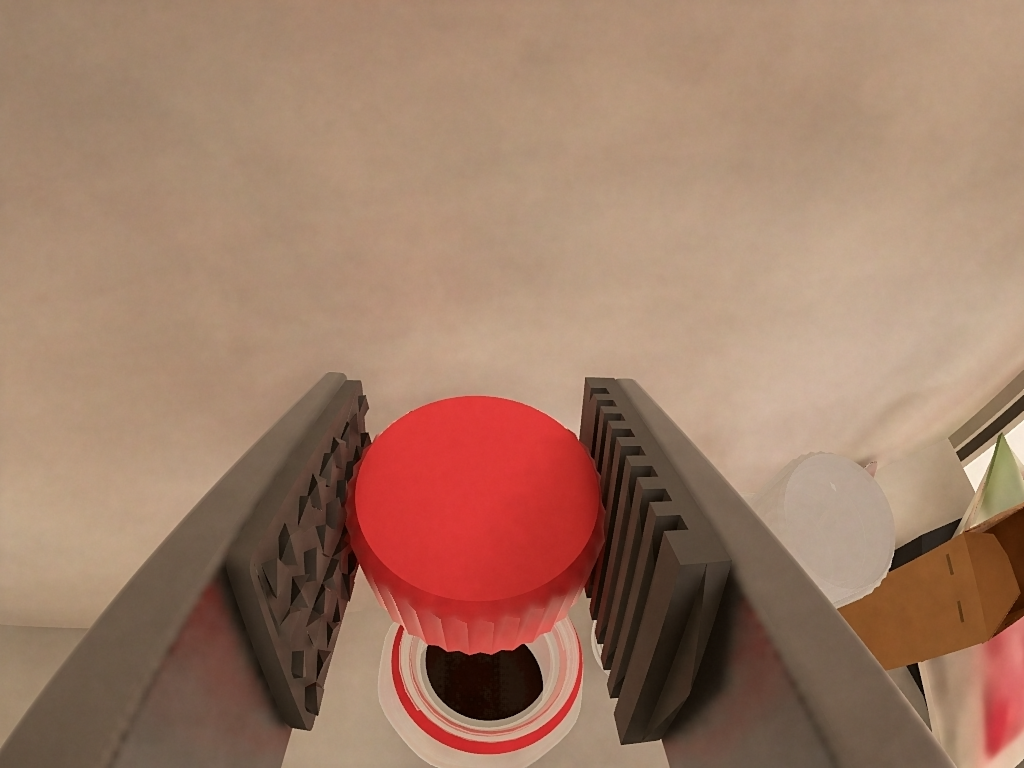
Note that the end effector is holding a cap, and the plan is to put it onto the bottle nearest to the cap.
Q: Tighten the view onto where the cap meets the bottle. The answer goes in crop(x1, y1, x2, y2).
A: crop(180, 208, 740, 768)
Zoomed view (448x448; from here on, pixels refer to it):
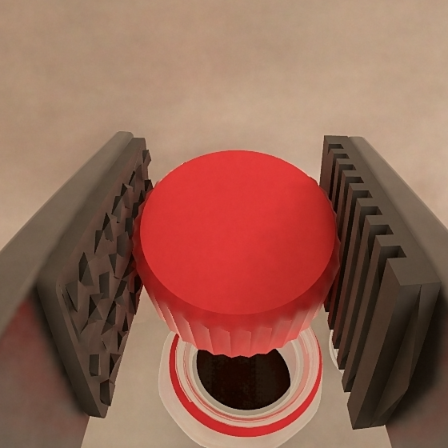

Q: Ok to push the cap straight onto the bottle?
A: No. Tilt the cap's back end 9 deg toward the bottom of the picture, pivoting on its bottom. Move the cap 2.3 mm to the right and 13.8 mm toward the bottom of the picture. Then push it straight on.

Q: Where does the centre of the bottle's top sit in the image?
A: [248, 357]

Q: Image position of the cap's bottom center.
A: [237, 273]

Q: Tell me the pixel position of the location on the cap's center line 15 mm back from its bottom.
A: [237, 227]

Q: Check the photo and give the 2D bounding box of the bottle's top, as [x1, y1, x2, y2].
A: [177, 291, 318, 425]

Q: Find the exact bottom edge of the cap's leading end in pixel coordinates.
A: [235, 359]

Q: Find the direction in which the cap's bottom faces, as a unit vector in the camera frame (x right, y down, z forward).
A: [-0.06, 0.70, 0.71]

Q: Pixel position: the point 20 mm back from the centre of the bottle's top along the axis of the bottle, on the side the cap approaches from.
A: [253, 344]

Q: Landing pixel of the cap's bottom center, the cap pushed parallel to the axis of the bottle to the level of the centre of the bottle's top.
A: [237, 284]
